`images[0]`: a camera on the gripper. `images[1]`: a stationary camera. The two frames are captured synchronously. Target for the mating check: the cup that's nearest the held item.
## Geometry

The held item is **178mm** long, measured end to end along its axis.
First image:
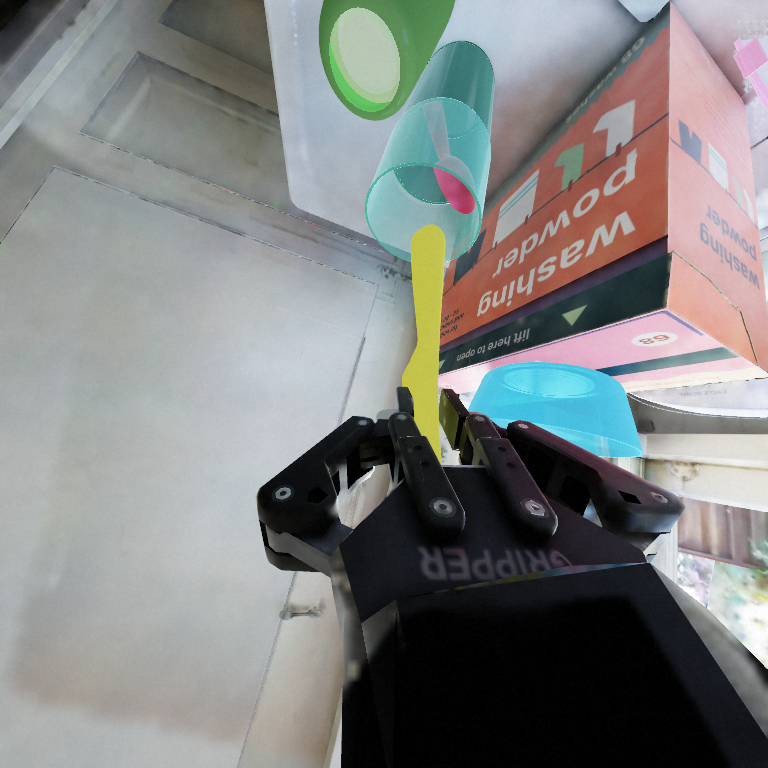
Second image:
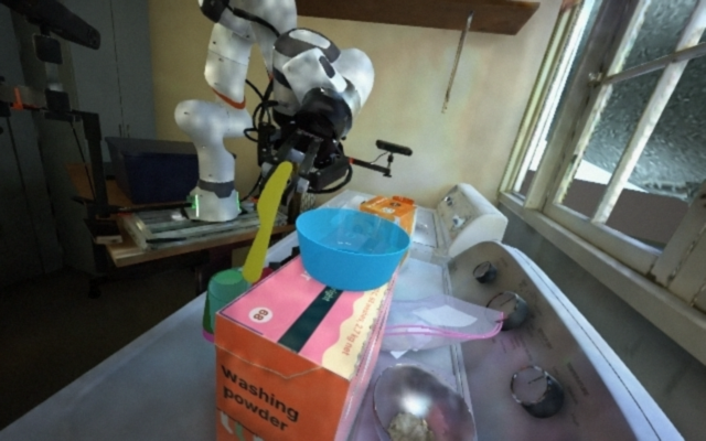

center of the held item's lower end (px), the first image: [430, 225]
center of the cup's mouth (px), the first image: [420, 223]
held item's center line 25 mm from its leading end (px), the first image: [429, 255]
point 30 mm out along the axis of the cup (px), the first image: [412, 256]
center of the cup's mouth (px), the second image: [244, 283]
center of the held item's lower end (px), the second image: [250, 282]
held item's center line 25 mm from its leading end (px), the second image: [254, 268]
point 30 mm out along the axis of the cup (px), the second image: [245, 264]
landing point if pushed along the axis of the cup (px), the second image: [250, 283]
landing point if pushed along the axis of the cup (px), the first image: [430, 222]

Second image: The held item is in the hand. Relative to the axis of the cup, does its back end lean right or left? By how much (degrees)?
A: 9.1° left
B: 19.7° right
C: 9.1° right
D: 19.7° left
C

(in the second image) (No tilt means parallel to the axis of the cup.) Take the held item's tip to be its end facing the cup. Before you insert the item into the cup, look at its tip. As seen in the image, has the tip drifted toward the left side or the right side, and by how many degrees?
The left side, 9.1 degrees

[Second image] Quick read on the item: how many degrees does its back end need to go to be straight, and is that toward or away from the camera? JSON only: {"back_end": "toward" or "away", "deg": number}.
{"back_end": "away", "deg": 7.7}

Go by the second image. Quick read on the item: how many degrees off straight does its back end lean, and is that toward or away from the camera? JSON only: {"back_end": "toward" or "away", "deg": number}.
{"back_end": "toward", "deg": 7.7}

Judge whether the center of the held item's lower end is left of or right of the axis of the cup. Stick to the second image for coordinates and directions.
right

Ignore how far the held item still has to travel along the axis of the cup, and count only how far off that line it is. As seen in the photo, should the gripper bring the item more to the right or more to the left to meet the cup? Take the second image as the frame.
It should bring it more to the left.
